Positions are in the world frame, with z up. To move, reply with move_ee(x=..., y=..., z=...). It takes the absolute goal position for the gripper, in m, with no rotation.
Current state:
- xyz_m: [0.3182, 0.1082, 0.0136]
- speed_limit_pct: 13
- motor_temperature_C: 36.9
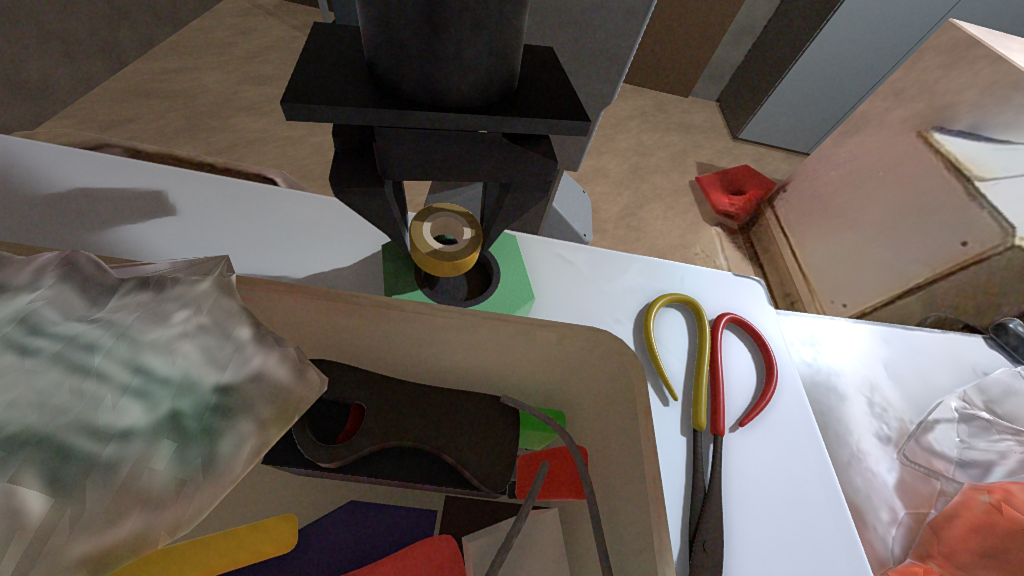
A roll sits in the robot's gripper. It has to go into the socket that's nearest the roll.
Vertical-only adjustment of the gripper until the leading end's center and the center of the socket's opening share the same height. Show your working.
Now at [0.3182, 0.1082, 0.0136]
Move by [0.0000, 0.0000, -0.0057]
x: 0.3182 + 0.0000 = 0.3182
y: 0.1082 + 0.0000 = 0.1082
z: 0.0136 - 0.0057 = 0.0079
So: move_ee(x=0.3182, y=0.1082, z=0.0079)
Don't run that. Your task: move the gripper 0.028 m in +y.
move_ee(x=0.3182, y=0.1362, z=0.0136)
